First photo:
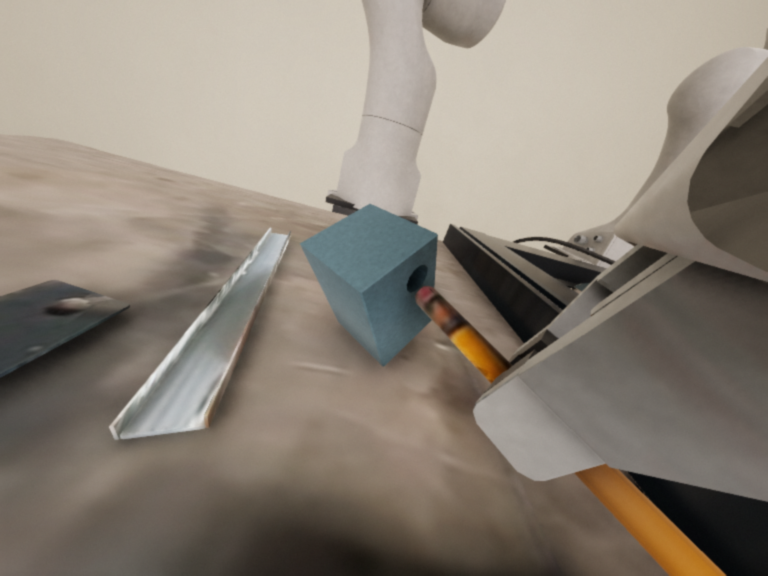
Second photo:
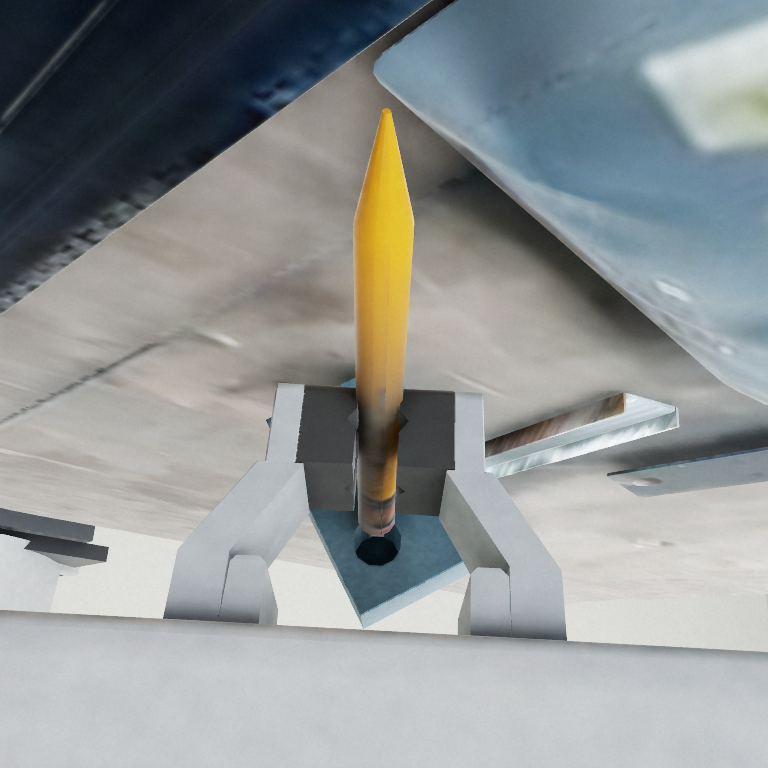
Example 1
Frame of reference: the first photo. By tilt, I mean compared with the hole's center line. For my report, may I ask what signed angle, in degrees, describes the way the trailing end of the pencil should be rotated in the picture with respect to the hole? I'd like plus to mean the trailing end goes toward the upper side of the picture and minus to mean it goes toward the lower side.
+12.2°
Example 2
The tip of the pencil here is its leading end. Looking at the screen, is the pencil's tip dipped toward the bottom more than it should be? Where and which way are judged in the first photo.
No
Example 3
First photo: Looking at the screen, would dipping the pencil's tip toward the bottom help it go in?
Yes
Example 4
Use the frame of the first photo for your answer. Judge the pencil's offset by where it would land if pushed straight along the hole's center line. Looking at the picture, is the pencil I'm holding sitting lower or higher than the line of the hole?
lower
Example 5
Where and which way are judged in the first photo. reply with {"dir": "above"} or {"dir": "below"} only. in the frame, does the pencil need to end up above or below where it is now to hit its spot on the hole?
{"dir": "above"}
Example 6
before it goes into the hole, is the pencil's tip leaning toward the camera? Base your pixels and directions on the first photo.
yes
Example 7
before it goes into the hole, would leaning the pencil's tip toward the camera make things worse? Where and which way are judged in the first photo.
yes
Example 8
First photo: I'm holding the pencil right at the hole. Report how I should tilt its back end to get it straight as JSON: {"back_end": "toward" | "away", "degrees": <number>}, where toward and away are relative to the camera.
{"back_end": "toward", "degrees": 6.0}
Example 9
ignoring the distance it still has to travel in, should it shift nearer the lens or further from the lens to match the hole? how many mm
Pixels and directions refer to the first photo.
nearer the lens, 1.8 mm
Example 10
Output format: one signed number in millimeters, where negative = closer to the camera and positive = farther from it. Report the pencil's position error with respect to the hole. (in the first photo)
1.8
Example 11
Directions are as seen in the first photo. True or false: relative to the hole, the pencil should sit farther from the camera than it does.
False
